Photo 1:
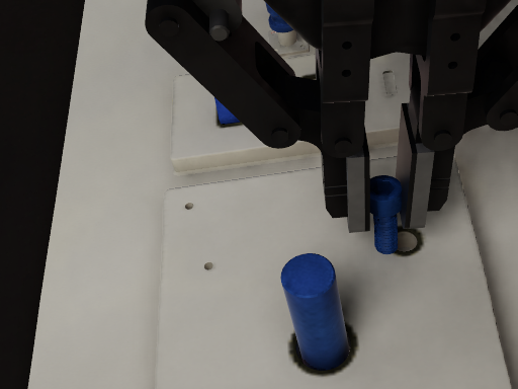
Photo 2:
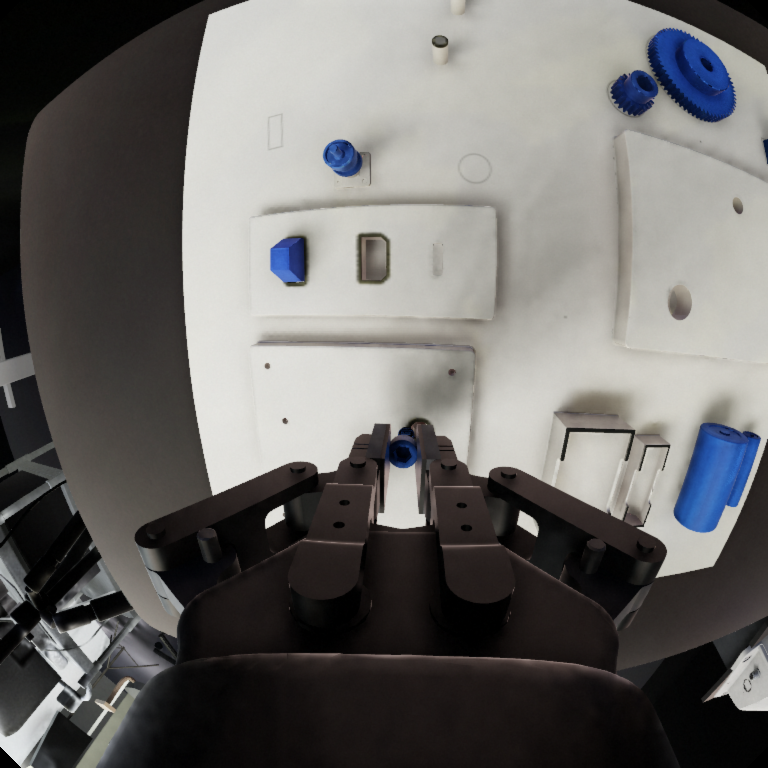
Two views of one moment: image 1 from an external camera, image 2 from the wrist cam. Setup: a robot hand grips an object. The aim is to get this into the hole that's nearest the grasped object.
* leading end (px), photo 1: (386, 246)
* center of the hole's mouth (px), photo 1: (404, 240)
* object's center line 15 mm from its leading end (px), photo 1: (384, 215)
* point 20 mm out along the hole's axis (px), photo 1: (401, 204)
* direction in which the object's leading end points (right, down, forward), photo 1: [0.14, 0.73, 0.67]
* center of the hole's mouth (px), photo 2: (419, 430)
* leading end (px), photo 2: (406, 434)
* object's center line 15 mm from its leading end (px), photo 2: (404, 444)
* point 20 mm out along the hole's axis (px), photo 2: (417, 448)
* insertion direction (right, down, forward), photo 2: [0.15, -0.27, 0.95]
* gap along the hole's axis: 0.7 mm
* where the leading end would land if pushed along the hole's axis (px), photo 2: (406, 433)
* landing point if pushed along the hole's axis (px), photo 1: (386, 247)

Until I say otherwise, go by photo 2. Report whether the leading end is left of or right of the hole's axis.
left

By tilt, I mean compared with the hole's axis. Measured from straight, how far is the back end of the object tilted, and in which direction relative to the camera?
7°, toward the camera

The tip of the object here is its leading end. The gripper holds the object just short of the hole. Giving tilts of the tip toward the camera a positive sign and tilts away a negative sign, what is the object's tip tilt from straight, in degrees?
-7°

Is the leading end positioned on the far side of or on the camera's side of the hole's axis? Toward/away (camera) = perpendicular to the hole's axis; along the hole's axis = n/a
far side

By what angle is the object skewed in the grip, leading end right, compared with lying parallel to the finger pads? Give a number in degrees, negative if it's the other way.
3
